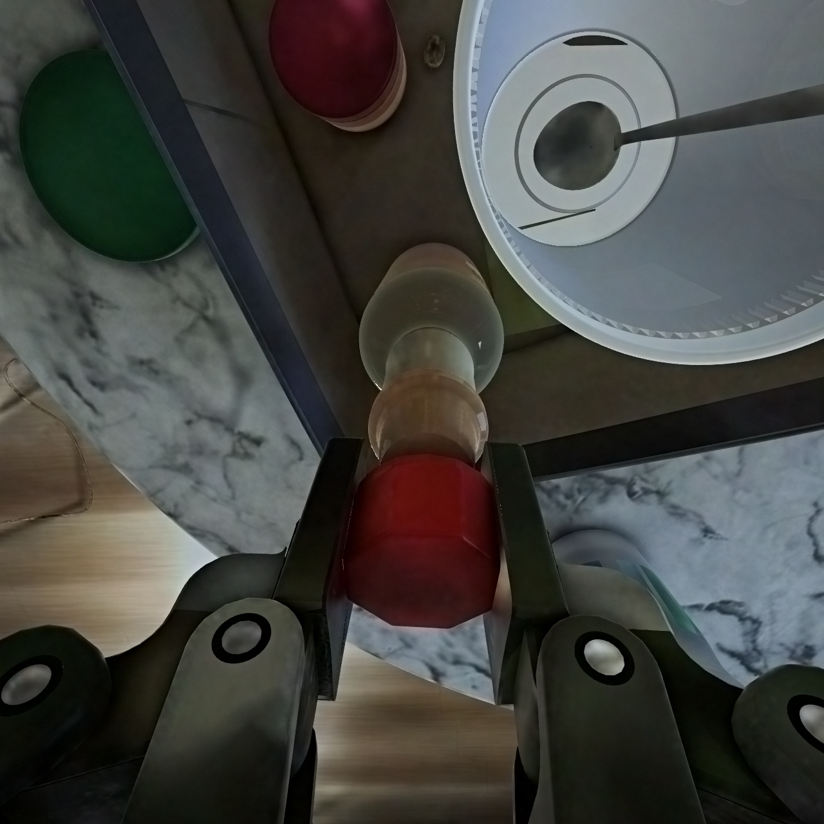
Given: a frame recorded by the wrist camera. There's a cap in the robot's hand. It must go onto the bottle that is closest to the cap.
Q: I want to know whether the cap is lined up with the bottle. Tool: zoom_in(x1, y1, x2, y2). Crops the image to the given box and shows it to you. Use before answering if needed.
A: zoom_in(330, 370, 580, 620)
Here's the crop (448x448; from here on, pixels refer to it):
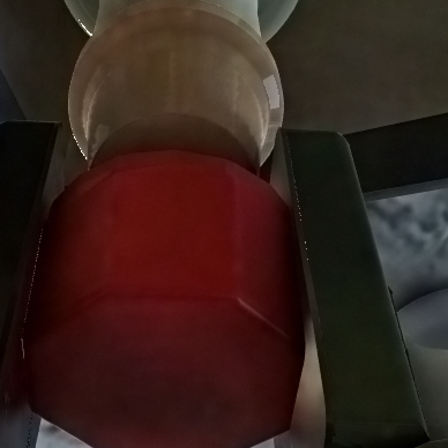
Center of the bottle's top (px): [172, 189]
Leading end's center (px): [171, 245]
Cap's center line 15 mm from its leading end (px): [166, 387]
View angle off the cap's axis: 48°
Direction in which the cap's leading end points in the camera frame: [0.05, -0.61, 0.79]
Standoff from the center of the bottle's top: 0.97 cm
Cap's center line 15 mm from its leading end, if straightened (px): [167, 357]
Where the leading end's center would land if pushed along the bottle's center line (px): [173, 190]
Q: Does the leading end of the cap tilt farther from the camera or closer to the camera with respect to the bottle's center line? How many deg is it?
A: Closer, 13°
